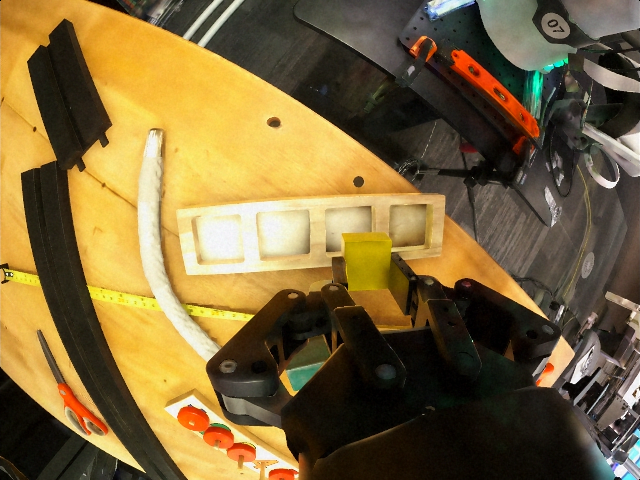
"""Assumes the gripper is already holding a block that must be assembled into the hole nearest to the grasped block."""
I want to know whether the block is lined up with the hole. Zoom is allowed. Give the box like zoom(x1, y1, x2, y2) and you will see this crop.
zoom(270, 180, 410, 320)
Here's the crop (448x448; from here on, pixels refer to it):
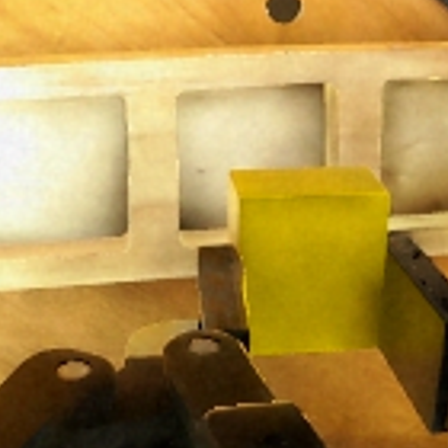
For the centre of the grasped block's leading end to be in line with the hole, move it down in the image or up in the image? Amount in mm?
Up, 8.1 mm
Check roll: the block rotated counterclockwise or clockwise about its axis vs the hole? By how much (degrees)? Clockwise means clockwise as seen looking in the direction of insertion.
Clockwise, 1°
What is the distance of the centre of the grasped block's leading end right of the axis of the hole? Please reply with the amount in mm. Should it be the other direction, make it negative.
-0.2
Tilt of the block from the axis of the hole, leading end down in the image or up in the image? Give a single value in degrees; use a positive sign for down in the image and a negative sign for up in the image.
-4
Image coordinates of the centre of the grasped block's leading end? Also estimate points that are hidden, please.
[297, 243]
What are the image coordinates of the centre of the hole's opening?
[258, 165]
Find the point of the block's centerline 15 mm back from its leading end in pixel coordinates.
[312, 274]
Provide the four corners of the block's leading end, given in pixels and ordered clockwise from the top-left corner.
[228, 169], [368, 164], [359, 312], [227, 319]
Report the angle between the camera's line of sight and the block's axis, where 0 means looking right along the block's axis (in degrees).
25°
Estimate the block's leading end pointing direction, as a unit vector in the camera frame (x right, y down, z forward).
[-0.04, -0.32, 0.95]
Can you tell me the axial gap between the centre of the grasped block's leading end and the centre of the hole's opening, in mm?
36.1 mm
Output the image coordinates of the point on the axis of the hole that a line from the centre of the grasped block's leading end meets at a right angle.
[299, 204]
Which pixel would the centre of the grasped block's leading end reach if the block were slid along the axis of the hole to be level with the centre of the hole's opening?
[257, 198]
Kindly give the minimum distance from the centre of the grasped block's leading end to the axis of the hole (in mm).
8.1 mm
